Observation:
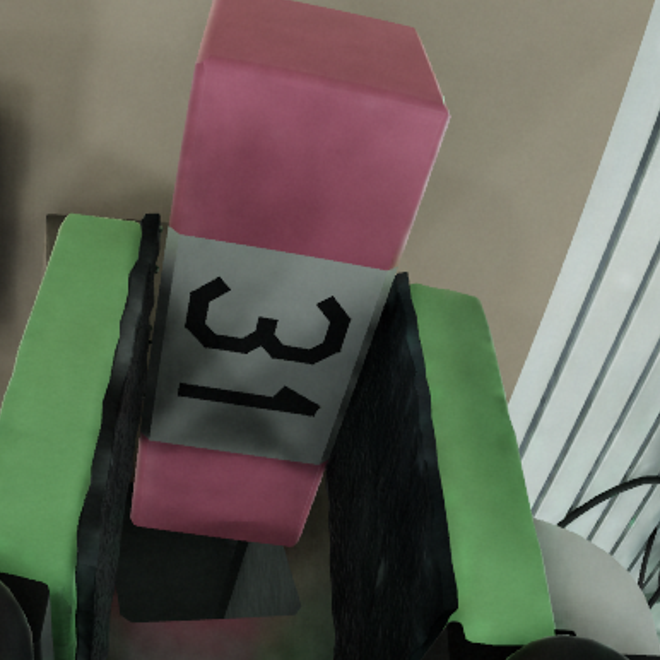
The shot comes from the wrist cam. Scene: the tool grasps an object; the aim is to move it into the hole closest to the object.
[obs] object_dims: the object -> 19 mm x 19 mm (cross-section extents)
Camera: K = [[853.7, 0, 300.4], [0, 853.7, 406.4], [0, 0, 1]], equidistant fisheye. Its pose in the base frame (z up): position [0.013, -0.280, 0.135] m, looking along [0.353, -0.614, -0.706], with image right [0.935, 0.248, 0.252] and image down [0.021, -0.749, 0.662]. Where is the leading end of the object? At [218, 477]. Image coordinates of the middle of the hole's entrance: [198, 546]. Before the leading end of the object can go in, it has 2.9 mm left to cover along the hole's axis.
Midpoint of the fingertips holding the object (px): [256, 324]
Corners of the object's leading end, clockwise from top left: [147, 409], [296, 431], [297, 552], [128, 530]
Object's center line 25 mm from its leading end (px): [256, 313]
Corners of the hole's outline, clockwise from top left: [102, 482], [263, 482], [304, 614], [121, 623]
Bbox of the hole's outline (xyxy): [102, 482, 304, 623]
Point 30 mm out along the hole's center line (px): [255, 333]
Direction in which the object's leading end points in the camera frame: [-0.22, 0.70, 0.68]
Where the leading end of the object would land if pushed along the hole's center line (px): [213, 494]
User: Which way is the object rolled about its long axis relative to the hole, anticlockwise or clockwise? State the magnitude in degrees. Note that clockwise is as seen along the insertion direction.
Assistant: 13° clockwise
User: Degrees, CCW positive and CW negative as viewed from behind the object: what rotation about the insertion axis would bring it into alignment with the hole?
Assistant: 13°
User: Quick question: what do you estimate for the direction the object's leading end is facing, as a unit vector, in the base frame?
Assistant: [0.05, -1.00, -0.07]
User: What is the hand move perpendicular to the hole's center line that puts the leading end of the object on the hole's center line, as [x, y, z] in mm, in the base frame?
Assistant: [-3.3, 0.0, 8.0]
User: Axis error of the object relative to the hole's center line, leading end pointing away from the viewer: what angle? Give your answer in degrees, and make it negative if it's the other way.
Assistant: +5
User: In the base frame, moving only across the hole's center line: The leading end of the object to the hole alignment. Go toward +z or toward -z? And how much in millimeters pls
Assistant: 8.0 mm +z
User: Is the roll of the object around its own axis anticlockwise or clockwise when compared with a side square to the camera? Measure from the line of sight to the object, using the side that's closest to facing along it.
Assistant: Anticlockwise
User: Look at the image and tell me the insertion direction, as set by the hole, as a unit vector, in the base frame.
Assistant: [0.00, -1.00, 0.00]
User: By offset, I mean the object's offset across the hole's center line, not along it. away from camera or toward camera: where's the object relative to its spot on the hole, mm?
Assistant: away from camera, 8.7 mm
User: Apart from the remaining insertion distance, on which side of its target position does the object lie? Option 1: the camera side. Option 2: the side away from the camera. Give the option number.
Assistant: 2
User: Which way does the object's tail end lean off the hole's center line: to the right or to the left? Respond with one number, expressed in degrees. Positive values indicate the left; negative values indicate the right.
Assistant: +1
